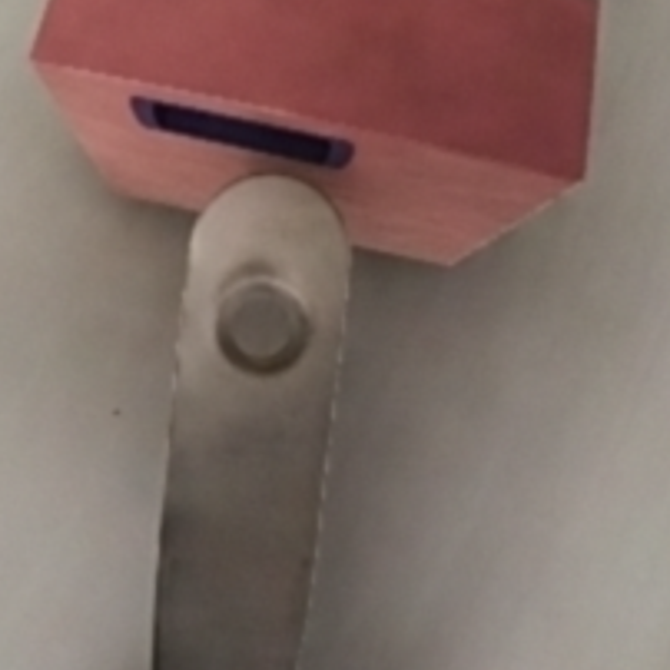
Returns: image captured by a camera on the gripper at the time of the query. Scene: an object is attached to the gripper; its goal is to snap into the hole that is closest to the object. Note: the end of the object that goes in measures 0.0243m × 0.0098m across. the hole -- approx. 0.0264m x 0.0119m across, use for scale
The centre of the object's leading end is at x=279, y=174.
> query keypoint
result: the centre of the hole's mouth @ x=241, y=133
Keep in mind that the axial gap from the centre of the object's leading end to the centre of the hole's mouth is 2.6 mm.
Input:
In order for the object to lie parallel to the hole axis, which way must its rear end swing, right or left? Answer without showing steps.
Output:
left
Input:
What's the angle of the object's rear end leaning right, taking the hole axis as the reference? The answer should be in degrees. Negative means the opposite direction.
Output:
6.2
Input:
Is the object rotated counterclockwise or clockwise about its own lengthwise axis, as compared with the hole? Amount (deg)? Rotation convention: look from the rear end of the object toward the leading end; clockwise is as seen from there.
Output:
clockwise, 0.6°
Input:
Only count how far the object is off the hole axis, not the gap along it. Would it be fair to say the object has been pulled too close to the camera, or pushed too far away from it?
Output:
pushed
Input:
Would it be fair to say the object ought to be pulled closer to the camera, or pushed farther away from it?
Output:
pulled
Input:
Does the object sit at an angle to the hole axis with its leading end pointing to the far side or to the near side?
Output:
near side
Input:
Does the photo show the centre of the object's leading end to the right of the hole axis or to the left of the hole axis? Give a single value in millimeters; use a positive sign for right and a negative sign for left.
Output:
6.8
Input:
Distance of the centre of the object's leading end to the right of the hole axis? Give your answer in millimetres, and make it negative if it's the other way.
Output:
6.8
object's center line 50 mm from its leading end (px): x=243, y=497
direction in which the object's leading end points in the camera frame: [0.11, -0.99, 0.12]
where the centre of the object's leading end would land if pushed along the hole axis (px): x=282, y=158
